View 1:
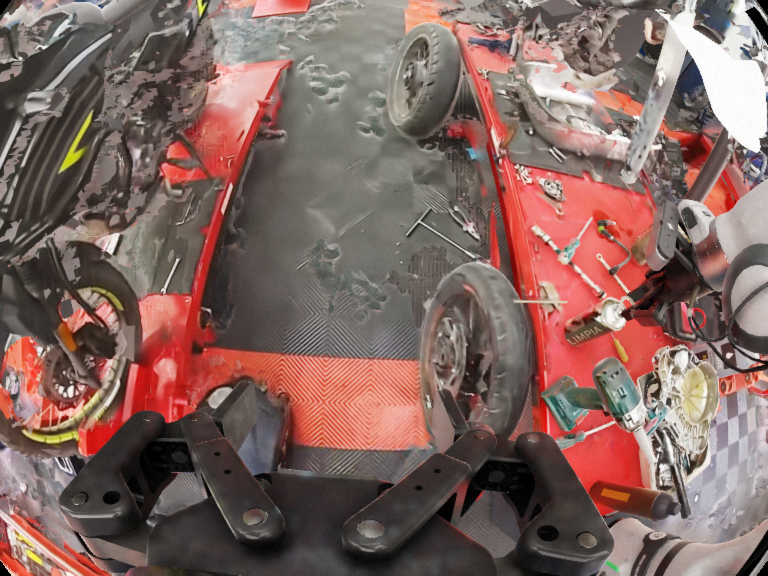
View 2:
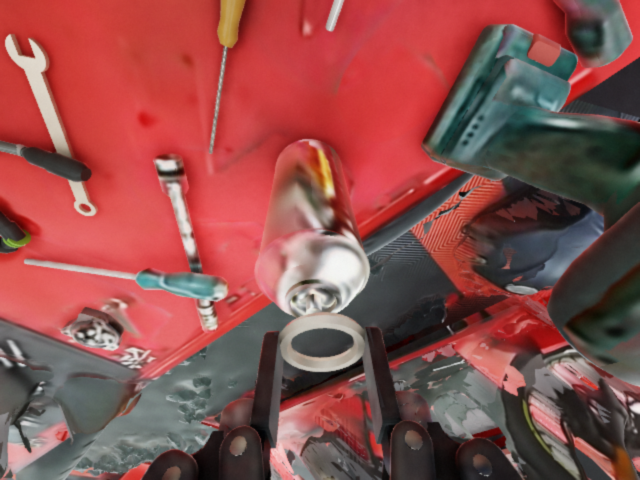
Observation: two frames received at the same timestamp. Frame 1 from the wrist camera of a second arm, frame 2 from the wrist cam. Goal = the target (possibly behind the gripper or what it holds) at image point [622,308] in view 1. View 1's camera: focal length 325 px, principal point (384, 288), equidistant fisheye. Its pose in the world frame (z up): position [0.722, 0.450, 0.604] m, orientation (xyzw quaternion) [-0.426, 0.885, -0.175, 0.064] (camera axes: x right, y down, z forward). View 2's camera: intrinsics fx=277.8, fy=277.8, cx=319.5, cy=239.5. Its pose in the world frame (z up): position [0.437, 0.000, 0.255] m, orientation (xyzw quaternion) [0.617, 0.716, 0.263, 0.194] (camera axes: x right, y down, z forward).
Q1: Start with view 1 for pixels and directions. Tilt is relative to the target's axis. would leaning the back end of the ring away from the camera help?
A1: no
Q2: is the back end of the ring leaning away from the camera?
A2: yes
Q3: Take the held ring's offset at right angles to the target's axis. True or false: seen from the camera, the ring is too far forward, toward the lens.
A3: True
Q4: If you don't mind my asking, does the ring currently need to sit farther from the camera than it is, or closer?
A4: farther
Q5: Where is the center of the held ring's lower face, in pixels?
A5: (627, 307)
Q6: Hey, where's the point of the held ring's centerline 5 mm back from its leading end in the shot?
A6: (628, 306)
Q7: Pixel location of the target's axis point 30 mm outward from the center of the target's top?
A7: (633, 303)
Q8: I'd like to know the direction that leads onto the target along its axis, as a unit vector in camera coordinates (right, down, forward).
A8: [-0.04, 0.37, 0.93]
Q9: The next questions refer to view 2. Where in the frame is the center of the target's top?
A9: (314, 312)
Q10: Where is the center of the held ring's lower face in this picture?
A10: (322, 338)
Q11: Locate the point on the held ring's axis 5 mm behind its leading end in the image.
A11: (322, 348)
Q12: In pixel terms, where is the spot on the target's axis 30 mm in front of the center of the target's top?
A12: (316, 371)
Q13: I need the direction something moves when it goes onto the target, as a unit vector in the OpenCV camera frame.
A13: [-0.05, -0.62, 0.79]
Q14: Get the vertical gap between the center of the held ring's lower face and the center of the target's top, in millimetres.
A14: 14.6
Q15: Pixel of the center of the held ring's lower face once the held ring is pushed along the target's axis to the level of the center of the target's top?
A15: (320, 312)
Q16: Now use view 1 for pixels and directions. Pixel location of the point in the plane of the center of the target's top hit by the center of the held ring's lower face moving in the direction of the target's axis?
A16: (621, 310)
